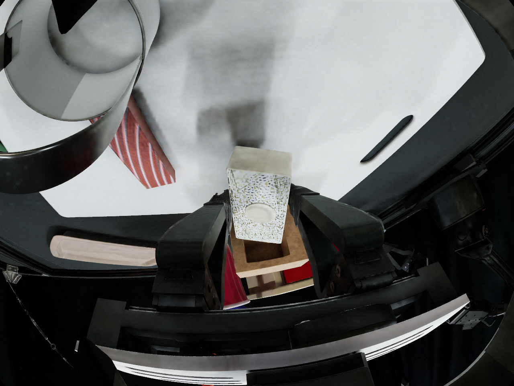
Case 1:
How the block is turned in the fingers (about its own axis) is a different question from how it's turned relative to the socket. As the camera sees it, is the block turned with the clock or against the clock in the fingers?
with

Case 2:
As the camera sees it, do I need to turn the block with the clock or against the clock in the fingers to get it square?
against

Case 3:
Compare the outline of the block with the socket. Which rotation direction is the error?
Clockwise

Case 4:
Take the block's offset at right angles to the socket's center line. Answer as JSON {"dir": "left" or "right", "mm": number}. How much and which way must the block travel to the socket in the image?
{"dir": "right", "mm": 5}

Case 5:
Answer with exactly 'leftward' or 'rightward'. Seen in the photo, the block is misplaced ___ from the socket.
leftward

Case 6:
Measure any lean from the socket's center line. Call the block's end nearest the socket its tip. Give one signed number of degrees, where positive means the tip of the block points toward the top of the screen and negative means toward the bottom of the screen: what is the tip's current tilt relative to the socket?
-16

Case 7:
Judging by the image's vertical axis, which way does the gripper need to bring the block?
Down

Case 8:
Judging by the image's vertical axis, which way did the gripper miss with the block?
Up

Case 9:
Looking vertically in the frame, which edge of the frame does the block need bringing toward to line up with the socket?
The bottom edge
